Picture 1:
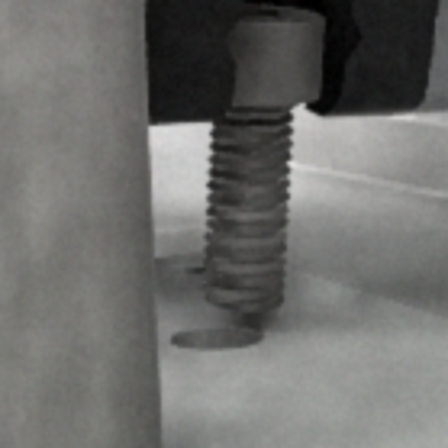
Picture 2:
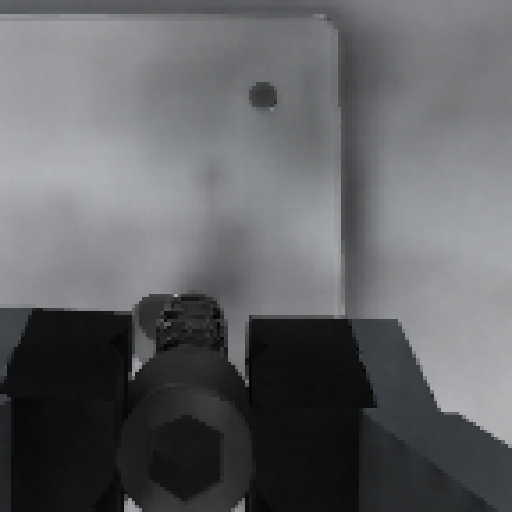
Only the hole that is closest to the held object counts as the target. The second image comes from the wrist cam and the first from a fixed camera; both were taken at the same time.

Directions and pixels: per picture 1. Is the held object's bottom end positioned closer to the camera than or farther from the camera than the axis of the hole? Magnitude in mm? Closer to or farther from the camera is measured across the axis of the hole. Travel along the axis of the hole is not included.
Farther, 3 mm
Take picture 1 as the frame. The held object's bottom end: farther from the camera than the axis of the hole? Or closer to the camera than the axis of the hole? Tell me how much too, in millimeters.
Farther, 3 mm
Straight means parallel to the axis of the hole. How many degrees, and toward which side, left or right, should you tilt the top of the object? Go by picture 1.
5 degrees, left
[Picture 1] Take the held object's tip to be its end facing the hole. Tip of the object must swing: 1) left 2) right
2
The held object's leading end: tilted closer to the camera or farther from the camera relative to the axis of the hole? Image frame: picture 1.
Farther
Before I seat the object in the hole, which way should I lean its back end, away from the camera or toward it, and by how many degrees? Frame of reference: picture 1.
Away from the camera, by 5 degrees.
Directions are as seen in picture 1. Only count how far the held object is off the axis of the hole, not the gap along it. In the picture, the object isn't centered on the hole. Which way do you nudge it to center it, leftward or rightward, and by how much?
Leftward, 3 mm
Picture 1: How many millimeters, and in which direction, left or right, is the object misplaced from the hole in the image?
3 mm, right
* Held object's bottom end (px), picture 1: (242, 298)
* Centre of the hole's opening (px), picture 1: (216, 336)
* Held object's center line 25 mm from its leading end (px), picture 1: (255, 46)
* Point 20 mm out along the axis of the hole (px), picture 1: (207, 130)
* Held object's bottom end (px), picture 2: (192, 324)
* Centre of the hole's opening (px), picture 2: (162, 331)
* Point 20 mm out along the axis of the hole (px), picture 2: (144, 389)
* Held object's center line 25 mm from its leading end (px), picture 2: (187, 436)
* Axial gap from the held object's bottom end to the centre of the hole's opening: 3 mm
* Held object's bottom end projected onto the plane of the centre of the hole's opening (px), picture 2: (193, 317)
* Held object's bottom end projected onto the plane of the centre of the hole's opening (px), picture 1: (243, 327)
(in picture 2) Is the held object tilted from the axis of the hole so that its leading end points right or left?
Left
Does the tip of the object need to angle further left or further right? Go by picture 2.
Further right
